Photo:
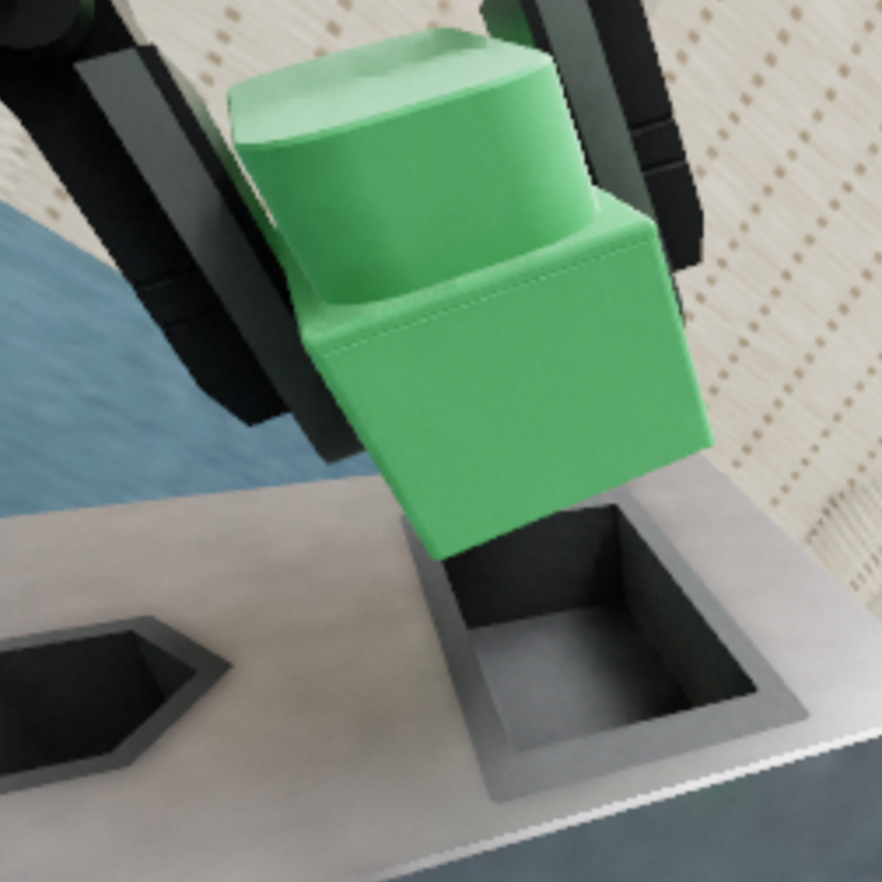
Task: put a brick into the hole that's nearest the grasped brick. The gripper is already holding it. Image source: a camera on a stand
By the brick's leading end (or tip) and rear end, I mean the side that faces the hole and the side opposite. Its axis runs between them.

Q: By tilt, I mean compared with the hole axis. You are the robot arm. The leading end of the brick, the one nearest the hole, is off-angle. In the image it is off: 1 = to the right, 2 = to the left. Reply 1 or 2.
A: 1

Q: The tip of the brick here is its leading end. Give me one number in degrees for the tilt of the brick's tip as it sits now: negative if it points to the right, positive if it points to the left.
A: -15°

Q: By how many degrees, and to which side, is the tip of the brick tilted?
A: 15° to the right

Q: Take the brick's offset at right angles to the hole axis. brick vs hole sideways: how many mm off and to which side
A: 5.1 mm, left

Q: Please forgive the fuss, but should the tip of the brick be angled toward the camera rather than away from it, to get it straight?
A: Yes

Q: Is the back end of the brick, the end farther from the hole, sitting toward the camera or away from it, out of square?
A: Toward the camera

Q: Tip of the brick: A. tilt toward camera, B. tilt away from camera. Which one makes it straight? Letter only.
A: A
